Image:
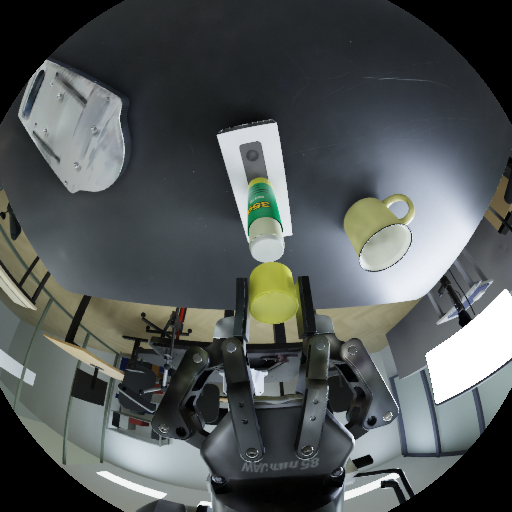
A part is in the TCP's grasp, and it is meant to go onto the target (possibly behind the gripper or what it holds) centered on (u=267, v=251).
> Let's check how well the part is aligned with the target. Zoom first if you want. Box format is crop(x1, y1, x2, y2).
crop(210, 220, 340, 350)
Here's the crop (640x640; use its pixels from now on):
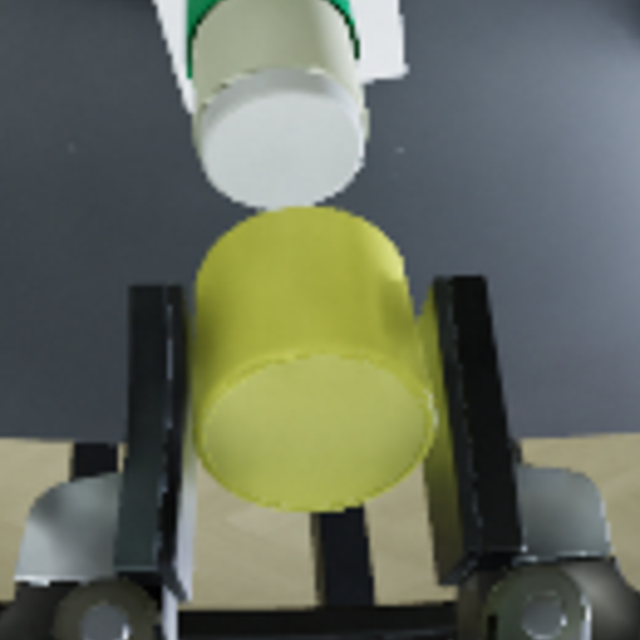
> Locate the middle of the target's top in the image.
(283, 155)
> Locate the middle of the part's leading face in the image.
(300, 293)
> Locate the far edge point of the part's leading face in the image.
(308, 369)
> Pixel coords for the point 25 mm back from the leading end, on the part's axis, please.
(313, 416)
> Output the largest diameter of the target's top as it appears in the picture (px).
165 px
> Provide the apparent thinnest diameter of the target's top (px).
121 px
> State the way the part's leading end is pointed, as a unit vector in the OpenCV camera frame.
[0.00, -0.52, 0.85]
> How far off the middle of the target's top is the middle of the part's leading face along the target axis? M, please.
0.019 m
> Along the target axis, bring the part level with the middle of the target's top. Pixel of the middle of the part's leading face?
(290, 200)
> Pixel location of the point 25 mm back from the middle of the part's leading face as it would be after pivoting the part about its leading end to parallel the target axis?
(316, 442)
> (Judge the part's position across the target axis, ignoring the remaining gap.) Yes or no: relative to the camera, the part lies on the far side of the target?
Yes
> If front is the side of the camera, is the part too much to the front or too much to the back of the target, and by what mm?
Too much to the back, 10 mm.
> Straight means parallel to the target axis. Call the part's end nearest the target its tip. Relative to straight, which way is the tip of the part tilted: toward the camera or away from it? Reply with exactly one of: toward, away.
away
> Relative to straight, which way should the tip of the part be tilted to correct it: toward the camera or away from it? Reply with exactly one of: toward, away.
toward
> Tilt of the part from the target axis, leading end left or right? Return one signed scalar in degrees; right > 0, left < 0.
0
